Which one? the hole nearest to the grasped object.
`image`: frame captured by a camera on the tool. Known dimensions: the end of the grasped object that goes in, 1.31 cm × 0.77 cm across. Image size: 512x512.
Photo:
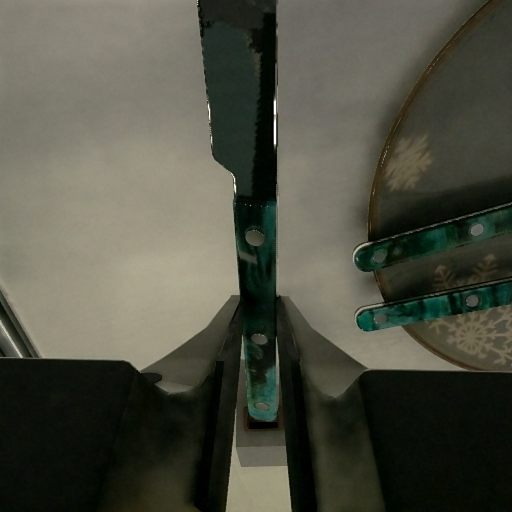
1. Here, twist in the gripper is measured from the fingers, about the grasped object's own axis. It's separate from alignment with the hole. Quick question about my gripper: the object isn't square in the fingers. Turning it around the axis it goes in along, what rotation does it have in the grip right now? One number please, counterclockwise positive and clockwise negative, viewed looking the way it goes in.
-10.6°
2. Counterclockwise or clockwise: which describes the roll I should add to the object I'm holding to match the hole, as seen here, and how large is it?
Counterclockwise, 12.6°.
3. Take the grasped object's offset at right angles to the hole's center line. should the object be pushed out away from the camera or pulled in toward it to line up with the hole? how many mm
pulled in toward the camera, 2 mm
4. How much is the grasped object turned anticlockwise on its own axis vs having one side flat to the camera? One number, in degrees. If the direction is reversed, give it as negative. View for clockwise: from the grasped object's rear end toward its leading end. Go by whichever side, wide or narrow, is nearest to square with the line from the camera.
-12.9
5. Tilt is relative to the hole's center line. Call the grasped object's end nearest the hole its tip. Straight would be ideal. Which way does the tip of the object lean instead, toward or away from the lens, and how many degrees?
Toward the lens, 12.8°
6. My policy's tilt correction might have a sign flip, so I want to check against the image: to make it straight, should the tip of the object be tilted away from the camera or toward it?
The tip should be tilted away from the camera.
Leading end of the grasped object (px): [263, 413]
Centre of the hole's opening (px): [263, 418]
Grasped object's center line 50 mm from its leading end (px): [261, 346]
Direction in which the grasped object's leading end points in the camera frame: [0.03, 0.77, 0.64]
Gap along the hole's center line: 1 mm
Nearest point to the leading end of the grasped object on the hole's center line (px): [262, 417]
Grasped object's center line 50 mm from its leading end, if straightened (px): [262, 373]
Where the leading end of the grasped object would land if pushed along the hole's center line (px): [263, 414]
